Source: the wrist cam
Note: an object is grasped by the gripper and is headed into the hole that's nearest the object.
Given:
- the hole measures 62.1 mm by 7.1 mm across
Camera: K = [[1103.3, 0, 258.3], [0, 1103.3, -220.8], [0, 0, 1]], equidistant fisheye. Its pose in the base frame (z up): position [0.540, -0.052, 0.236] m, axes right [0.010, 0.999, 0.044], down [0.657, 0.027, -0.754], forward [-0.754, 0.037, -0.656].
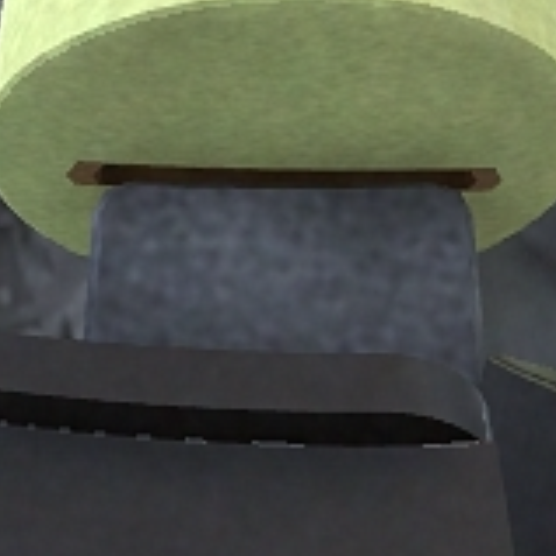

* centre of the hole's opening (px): (287, 180)
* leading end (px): (283, 183)
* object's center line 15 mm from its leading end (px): (284, 272)
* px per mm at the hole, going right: 6.3
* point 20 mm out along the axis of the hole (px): (290, 295)
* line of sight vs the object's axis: 69°
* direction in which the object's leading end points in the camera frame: [0.00, -0.74, 0.67]
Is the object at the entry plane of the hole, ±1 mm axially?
yes
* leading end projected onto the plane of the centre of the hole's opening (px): (283, 181)
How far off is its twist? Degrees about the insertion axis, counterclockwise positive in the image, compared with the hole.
+3
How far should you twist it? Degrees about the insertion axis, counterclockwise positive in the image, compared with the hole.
-3
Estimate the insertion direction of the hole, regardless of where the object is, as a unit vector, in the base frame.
[-1.00, 0.00, 0.00]
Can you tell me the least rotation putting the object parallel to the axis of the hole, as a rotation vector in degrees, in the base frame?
[0, -7, 0]
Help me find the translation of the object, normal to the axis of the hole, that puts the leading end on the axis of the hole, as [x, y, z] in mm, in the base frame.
[0.0, 0.7, 0.1]
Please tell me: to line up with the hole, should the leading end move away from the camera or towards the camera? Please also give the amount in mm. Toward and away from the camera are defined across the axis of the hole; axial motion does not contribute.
0.0 mm
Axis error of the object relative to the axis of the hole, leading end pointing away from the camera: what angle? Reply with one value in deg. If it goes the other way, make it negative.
-7
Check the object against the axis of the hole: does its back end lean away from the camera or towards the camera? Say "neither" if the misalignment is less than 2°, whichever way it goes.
away
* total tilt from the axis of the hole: 7°
